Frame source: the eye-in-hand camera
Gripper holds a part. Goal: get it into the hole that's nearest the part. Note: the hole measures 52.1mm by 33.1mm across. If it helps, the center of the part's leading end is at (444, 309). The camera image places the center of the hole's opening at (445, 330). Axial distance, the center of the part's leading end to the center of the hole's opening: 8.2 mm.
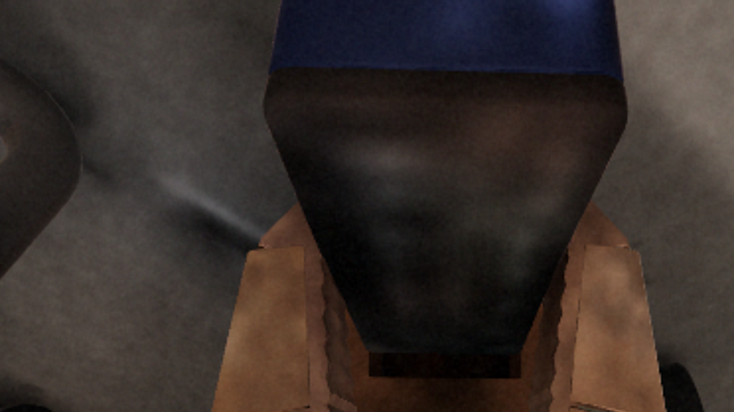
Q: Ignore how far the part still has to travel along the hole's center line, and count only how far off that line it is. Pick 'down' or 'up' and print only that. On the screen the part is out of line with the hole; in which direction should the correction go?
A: down

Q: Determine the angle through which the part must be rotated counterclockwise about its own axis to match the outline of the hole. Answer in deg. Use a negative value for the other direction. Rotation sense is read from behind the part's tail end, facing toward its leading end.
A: 0

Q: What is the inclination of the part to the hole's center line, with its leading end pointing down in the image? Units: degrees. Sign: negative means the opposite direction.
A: 6

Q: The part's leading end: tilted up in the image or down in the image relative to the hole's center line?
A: down

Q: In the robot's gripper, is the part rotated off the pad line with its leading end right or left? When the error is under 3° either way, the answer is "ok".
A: ok

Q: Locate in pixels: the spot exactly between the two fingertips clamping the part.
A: (446, 206)

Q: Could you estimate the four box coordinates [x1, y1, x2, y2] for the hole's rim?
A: [367, 283, 521, 378]

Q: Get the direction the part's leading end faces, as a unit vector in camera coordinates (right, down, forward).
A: [-0.02, 0.38, 0.92]

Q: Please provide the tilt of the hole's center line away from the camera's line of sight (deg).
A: 12°

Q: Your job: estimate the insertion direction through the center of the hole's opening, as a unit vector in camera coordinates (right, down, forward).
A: [-0.01, 0.29, 0.96]

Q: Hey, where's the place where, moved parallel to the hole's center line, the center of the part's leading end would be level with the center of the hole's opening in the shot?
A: (444, 315)

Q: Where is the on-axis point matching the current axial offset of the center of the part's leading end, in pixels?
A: (445, 324)
